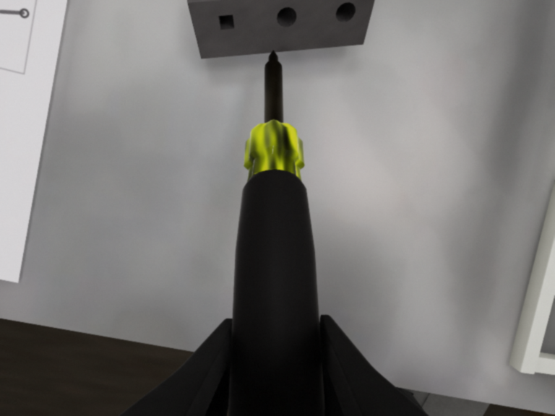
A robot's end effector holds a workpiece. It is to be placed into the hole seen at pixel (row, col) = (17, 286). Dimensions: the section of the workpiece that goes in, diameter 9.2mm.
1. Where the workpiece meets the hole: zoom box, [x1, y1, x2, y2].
[220, 0, 320, 100]
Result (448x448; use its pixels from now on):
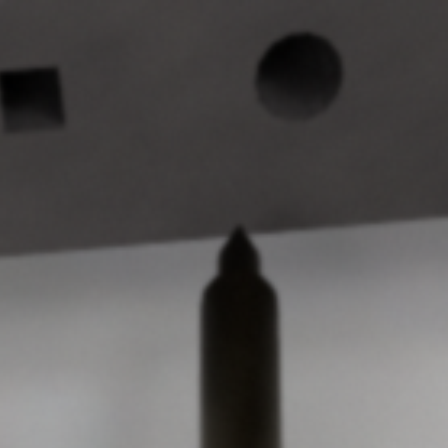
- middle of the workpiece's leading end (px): (238, 223)
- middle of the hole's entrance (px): (299, 78)
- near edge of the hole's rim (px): (291, 34)
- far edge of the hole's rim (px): (306, 120)
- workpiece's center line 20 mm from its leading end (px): (239, 334)
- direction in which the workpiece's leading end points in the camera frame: [-0.01, -0.87, 0.49]
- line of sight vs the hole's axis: 33°
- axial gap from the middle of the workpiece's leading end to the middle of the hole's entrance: 1.12 cm
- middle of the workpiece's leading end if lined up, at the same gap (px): (312, 137)
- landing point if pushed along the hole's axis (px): (227, 164)

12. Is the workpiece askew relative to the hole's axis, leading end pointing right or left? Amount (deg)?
6° right

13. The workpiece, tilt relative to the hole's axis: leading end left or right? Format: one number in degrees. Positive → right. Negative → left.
+6

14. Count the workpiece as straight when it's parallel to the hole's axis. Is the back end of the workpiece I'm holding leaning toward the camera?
Yes.

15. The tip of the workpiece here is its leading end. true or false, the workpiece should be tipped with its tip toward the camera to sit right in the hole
true

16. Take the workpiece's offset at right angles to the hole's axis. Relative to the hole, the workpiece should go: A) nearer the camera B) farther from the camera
A
